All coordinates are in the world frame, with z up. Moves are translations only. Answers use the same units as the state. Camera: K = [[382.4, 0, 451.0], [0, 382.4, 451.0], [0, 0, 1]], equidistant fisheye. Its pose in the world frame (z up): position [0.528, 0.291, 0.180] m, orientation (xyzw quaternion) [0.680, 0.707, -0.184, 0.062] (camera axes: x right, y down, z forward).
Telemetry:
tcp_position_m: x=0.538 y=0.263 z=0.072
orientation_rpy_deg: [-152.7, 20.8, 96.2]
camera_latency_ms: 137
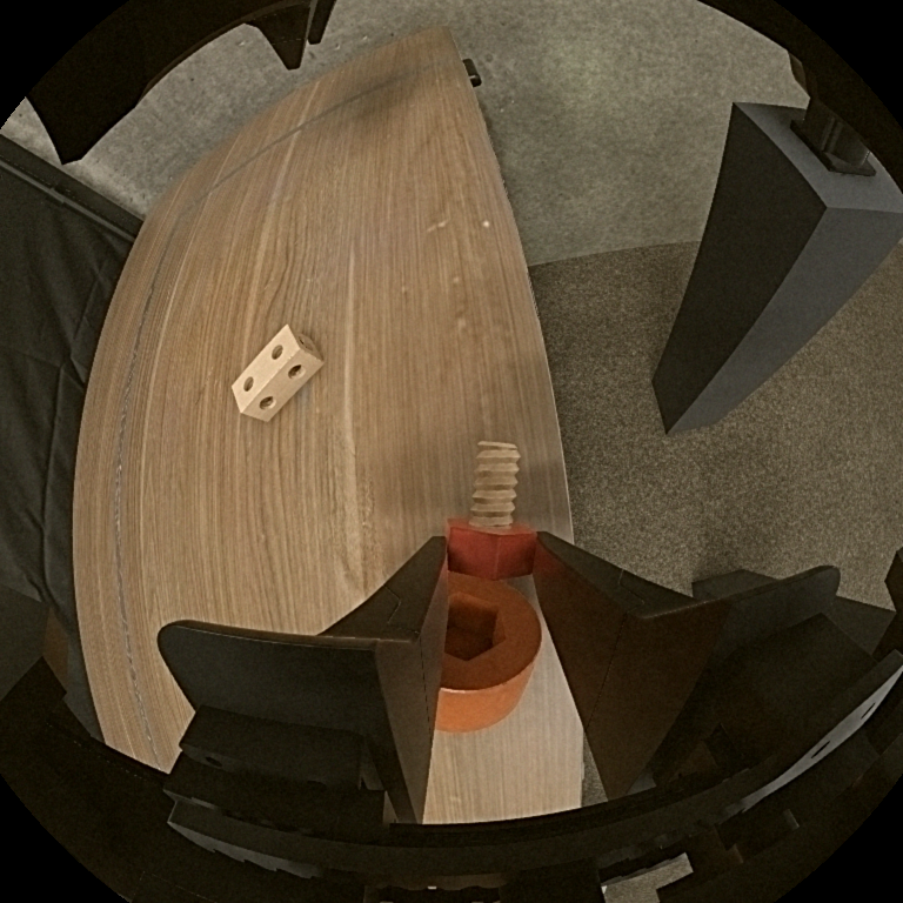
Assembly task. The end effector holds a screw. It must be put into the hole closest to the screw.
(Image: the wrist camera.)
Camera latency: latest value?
137 ms
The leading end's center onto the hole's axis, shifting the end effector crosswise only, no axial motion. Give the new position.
x=0.535 y=0.257 z=0.069
